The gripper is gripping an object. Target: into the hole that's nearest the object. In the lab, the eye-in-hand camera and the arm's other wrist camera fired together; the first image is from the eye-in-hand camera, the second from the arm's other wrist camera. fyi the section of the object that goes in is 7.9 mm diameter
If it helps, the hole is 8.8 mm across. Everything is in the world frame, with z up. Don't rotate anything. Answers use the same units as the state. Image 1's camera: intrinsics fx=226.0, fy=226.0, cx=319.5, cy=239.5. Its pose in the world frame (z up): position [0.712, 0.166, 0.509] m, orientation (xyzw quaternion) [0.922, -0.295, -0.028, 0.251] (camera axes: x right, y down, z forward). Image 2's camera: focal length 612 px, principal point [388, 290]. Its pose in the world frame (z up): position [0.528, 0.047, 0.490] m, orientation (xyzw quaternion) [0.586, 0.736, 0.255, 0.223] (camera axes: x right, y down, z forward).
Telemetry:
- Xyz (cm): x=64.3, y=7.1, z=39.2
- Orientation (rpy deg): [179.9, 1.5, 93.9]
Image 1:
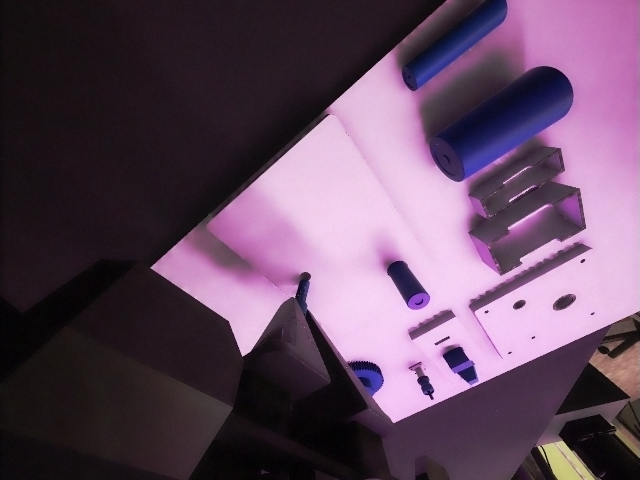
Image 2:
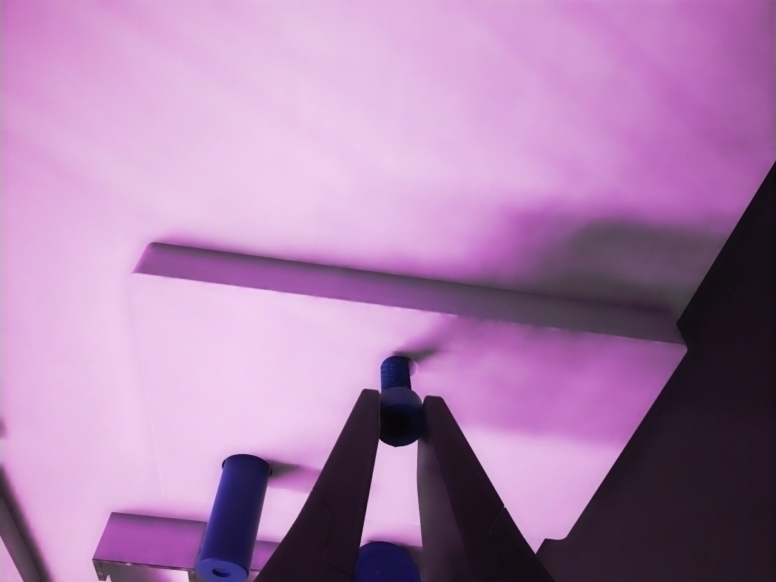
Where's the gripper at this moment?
x=64.3, y=7.1, z=39.2
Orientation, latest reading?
[179.9, 1.5, 93.9]
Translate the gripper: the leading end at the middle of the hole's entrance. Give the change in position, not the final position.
x=0.2, y=0.3, z=-0.3
